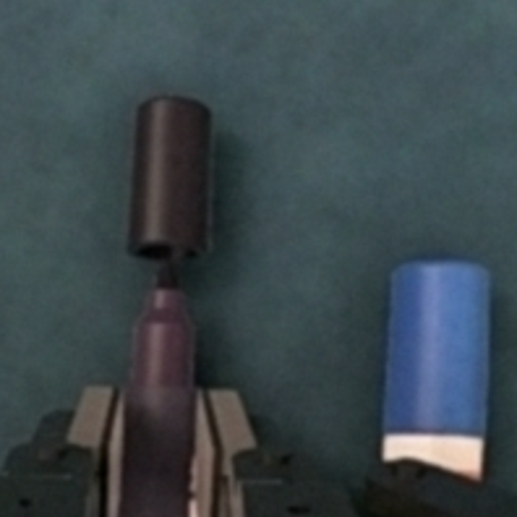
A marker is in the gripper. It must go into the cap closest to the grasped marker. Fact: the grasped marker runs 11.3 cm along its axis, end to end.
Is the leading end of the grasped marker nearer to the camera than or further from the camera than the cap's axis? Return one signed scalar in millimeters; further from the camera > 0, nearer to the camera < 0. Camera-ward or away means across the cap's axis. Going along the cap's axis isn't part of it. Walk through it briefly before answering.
Leading end at [167, 259], cap at [167, 253]
Gap along the axis ≈ 2.8 mm
Pushed straight in, it lands at [168, 246]
Its miss has a component of 7.0 px nearer to the camera
Scale that way ≈ 1.27 px/mm
Offset = 7.0 / 1.27 = 5.5 mm
Answer: -5.5
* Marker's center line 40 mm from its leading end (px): [157, 461]
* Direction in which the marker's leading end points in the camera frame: [0.06, -0.96, 0.27]
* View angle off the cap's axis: 75°
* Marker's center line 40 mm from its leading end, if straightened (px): [156, 461]
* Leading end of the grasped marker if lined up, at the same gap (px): [166, 266]
